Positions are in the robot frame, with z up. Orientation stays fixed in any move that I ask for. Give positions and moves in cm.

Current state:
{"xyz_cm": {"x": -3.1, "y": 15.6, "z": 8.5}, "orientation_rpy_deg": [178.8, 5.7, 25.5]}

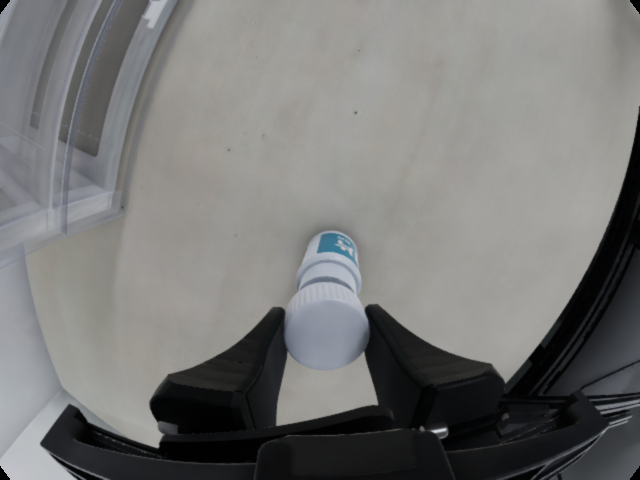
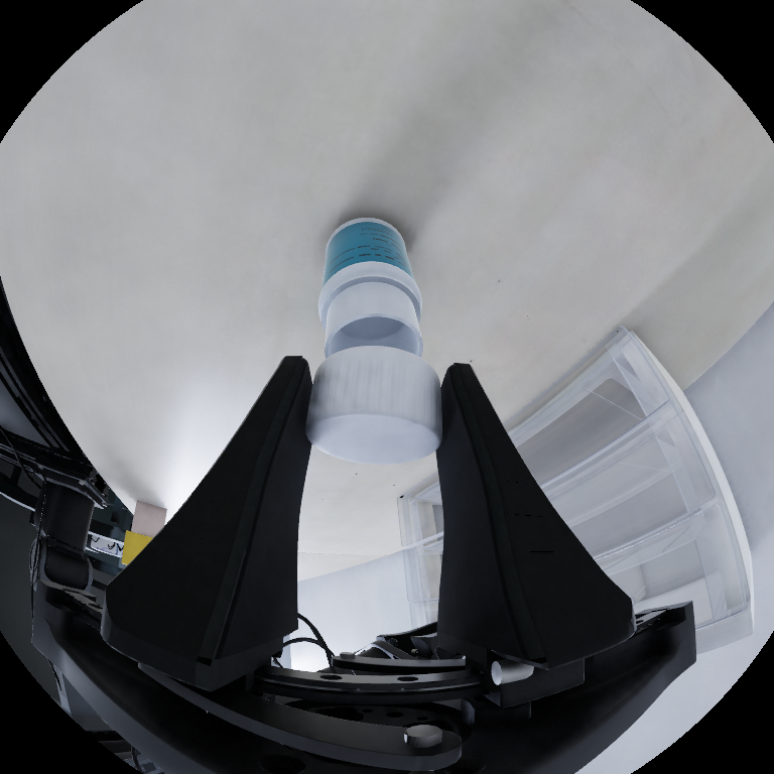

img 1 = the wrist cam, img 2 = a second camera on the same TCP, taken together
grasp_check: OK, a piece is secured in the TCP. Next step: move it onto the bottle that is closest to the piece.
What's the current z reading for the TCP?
8.5
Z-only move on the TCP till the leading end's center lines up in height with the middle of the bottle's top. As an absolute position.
{"x": -3.1, "y": 15.6, "z": 7.2}
